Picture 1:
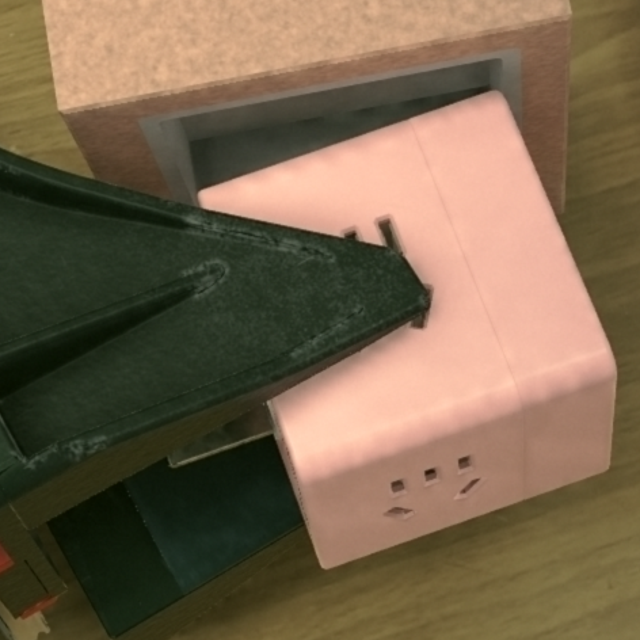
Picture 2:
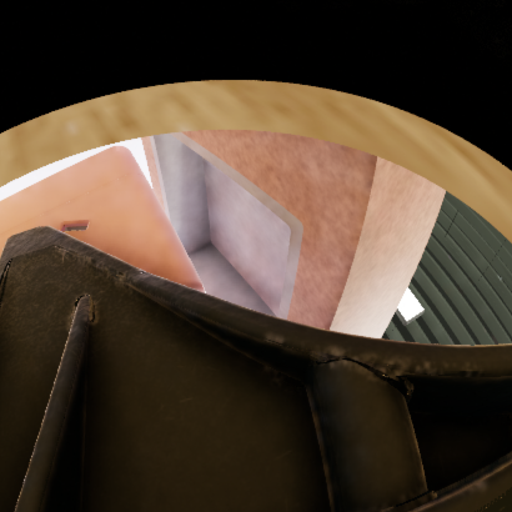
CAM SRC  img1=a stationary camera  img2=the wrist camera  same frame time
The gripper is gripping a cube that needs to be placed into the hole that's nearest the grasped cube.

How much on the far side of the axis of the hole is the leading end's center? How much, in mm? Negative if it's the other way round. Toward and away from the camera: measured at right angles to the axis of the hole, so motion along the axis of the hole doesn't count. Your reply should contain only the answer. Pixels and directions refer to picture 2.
+0.5
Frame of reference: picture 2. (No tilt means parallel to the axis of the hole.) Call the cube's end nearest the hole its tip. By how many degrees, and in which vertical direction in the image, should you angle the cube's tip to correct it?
2.8° up
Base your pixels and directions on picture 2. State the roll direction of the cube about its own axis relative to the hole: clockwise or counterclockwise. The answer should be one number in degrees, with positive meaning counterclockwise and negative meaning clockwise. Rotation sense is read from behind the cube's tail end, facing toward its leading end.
-2.1
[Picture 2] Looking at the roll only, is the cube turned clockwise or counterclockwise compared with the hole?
Clockwise
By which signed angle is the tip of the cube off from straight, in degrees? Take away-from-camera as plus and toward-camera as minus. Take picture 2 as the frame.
-12.1°
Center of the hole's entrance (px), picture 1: (342, 143)
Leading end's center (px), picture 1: (356, 198)
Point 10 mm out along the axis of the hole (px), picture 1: (351, 193)
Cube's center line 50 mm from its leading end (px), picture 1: (446, 432)
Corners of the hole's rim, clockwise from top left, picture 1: (158, 121), (502, 57), (506, 163), (201, 220)
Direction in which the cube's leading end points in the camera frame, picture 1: [-0.32, -0.85, 0.41]
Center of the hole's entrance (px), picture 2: (214, 249)
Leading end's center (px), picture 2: (182, 263)
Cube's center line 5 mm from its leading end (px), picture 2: (166, 269)
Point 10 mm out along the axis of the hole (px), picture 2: (186, 262)
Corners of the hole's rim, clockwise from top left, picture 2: (149, 120), (291, 227), (264, 375), (177, 259)
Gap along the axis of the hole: 11.3 mm
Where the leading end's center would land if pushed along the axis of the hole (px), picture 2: (213, 247)
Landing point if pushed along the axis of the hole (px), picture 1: (346, 143)
